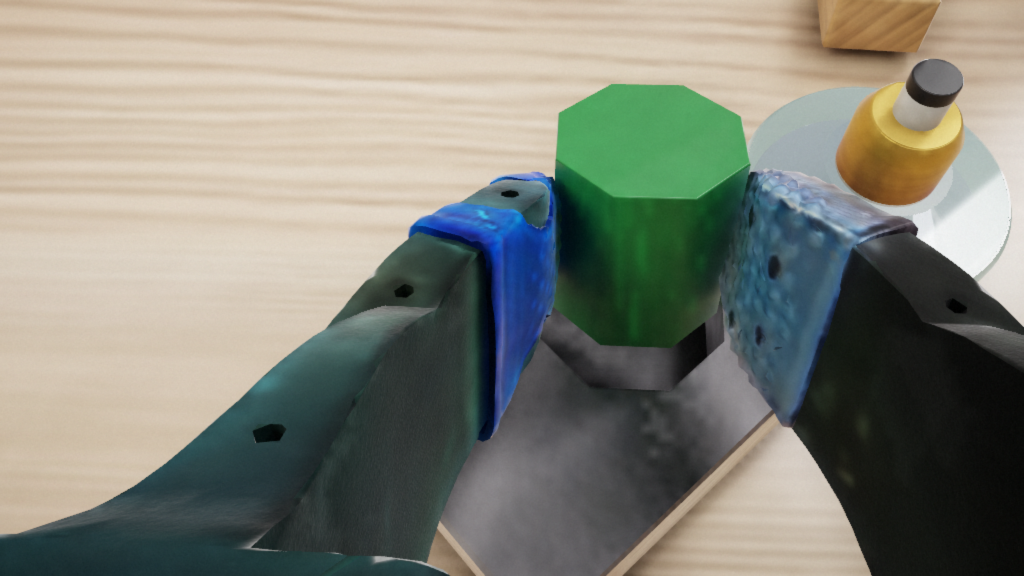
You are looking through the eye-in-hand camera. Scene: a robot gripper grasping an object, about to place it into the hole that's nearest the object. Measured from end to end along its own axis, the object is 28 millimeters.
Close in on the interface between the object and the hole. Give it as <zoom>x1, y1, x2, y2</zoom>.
<zoom>420, 170, 810, 560</zoom>
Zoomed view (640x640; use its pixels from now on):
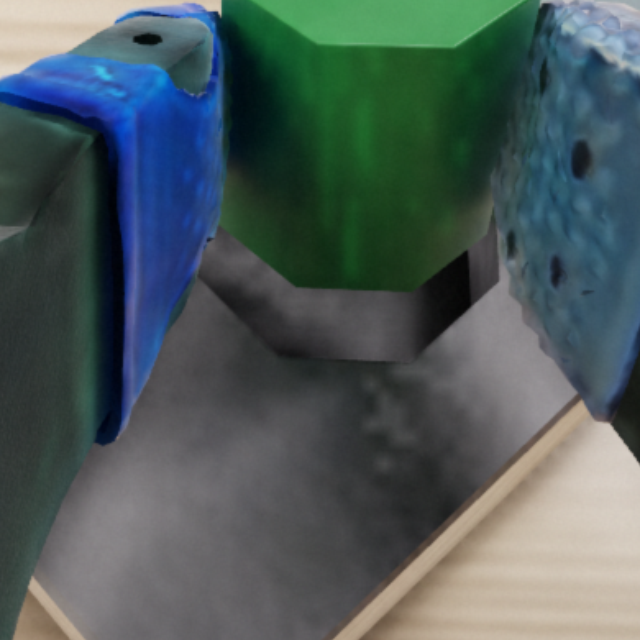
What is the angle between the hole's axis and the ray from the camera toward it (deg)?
28 degrees
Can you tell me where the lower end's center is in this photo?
x=349, y=191
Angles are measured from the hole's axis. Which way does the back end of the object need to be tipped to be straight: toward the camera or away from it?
The back end needs to be tipped toward the camera.
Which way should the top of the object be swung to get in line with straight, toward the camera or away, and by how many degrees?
Toward the camera, 15°
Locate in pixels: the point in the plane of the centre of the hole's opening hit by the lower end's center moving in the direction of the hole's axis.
x=345, y=217
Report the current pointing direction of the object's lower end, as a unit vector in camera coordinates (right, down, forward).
[0.03, 0.68, 0.73]
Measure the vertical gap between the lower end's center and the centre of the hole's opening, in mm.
5 mm
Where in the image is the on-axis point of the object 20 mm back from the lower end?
x=369, y=24
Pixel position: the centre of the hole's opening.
x=343, y=218
